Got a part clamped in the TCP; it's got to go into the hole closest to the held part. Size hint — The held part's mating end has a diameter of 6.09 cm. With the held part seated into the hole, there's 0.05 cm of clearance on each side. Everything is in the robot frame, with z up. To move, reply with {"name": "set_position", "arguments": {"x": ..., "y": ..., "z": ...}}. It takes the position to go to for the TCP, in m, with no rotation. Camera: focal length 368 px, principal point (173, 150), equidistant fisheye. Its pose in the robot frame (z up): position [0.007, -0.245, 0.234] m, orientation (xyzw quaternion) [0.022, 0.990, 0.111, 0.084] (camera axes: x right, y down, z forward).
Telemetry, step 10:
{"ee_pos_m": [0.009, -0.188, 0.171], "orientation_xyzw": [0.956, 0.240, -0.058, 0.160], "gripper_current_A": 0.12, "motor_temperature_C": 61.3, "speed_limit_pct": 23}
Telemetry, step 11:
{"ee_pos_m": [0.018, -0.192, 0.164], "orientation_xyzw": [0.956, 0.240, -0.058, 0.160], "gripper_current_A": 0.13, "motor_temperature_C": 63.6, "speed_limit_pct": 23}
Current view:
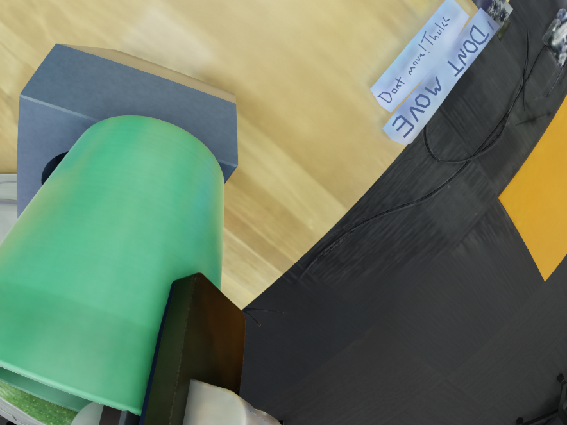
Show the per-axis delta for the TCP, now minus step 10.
[0.009, -0.004, -0.007]

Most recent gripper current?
0.13 A
